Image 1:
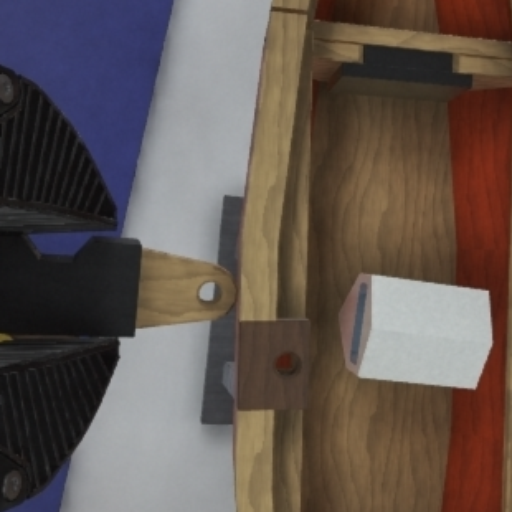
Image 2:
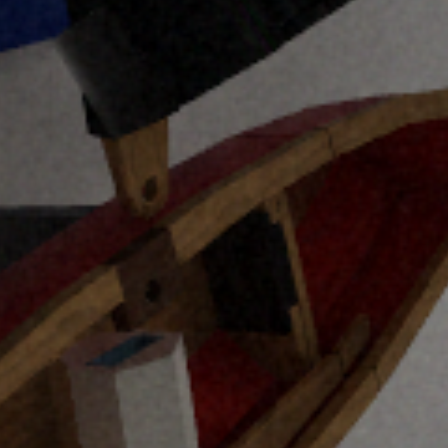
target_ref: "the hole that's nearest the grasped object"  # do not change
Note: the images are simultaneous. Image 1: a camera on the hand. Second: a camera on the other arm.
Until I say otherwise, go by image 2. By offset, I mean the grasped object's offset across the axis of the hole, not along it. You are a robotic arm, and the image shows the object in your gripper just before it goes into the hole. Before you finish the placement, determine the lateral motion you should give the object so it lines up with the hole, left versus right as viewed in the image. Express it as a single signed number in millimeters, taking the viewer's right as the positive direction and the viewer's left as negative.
-11.3 mm

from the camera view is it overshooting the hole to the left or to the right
to the right

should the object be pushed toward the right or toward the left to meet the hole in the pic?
toward the left

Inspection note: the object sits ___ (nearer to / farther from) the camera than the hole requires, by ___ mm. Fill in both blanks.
Nearer to, 4.1 mm

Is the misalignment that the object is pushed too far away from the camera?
No

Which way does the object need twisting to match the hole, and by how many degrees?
Counterclockwise, 9°

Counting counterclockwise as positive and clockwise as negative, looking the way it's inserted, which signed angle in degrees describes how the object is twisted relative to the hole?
-9°

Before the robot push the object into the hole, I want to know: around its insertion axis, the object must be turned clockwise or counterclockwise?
Counterclockwise

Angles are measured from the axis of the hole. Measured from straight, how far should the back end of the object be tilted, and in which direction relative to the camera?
8°, away from the camera

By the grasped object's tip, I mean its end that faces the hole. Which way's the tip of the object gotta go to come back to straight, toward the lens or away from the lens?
Toward

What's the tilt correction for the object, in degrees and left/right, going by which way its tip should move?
3° right

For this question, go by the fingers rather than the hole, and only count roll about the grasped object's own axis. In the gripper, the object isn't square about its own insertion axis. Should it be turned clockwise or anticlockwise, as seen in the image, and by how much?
anticlockwise, 12°
